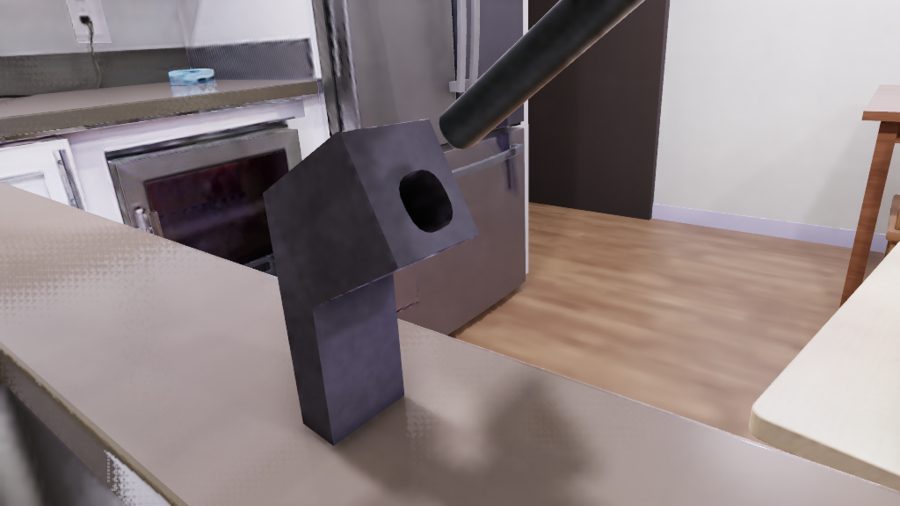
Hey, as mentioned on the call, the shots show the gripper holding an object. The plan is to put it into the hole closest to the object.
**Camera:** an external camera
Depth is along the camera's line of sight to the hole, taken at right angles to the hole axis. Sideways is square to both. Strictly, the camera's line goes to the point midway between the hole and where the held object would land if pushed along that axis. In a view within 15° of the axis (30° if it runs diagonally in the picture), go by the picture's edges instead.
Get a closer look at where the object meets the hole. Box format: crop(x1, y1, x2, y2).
crop(310, 10, 580, 280)
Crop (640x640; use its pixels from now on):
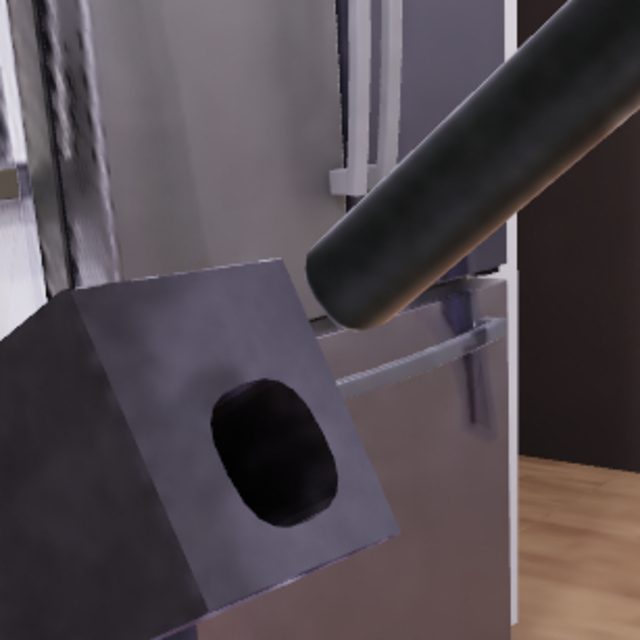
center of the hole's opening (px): (276, 452)
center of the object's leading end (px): (339, 294)
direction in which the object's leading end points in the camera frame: [-0.60, 0.40, 0.70]
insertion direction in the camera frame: [-0.67, 0.29, 0.69]
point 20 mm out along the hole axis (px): (444, 359)
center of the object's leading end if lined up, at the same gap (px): (394, 386)
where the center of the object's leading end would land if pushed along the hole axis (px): (224, 369)

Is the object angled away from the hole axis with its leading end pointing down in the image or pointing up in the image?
down

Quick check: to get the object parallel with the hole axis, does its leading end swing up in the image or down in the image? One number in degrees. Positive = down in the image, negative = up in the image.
-7.3

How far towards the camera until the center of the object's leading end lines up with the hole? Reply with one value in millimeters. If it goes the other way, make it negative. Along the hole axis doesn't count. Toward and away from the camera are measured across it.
-0.2

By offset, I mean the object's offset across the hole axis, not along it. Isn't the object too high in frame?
Yes

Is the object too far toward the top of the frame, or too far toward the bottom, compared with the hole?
Too far toward the top
